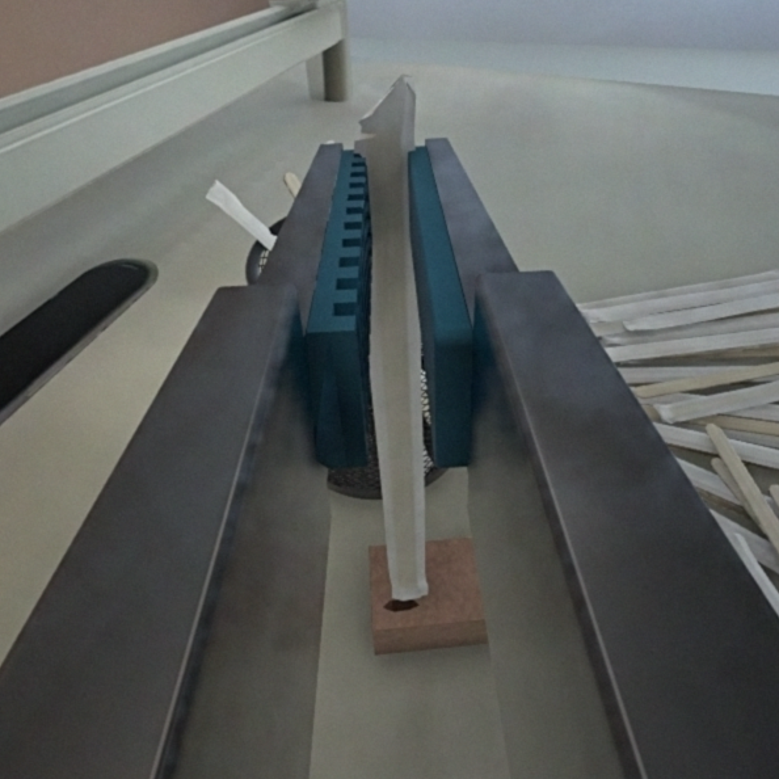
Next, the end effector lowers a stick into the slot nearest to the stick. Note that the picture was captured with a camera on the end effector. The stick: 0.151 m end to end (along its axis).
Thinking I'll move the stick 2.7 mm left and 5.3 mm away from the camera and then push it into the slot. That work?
Yes. It's already straight, so go ahead.
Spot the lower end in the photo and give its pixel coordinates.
(409, 595)
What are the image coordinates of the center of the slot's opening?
(401, 604)
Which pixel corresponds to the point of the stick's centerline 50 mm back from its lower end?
(404, 495)
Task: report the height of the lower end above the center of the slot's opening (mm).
17.4 mm
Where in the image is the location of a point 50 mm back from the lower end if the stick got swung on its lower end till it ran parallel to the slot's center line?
(407, 494)
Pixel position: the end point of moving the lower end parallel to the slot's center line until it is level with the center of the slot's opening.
(410, 623)
